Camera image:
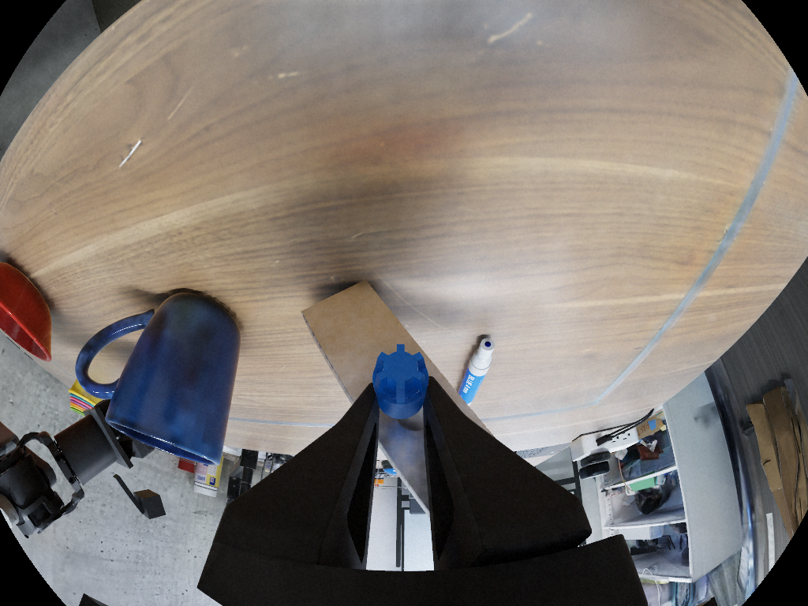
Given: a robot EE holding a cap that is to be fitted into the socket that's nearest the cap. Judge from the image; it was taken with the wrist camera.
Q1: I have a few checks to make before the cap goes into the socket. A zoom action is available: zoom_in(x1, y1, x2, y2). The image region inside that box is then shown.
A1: zoom_in(330, 330, 460, 460)
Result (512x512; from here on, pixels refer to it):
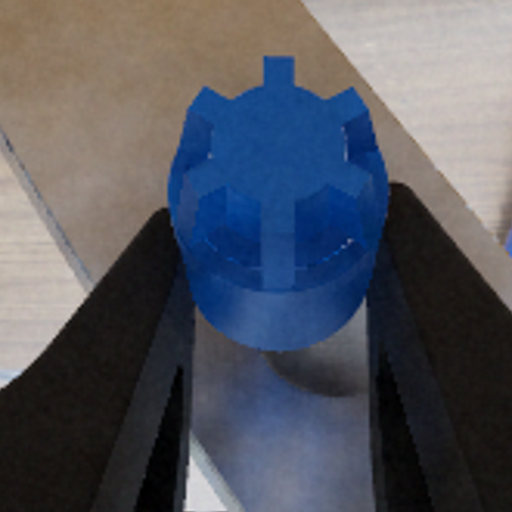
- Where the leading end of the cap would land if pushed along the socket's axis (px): (281, 328)
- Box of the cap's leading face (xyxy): [185, 179, 371, 352]
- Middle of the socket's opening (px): (338, 313)
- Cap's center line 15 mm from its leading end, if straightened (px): (276, 199)

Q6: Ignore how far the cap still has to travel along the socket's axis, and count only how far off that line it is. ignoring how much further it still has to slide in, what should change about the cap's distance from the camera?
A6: make it farther

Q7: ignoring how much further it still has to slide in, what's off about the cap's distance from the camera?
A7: it's too close
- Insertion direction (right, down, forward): [0.01, 0.63, 0.78]
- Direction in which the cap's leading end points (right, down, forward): [-0.01, 0.59, 0.81]
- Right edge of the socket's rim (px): (426, 314)
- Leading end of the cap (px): (278, 263)
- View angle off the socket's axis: 19 degrees

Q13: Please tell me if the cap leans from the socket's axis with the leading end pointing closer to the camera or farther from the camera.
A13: Farther

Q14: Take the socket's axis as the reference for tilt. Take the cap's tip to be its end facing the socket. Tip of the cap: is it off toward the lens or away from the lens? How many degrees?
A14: Away from the lens, 3°
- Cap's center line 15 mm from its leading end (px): (278, 207)

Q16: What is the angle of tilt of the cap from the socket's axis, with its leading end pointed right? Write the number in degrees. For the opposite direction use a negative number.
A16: -1
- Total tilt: 3 degrees
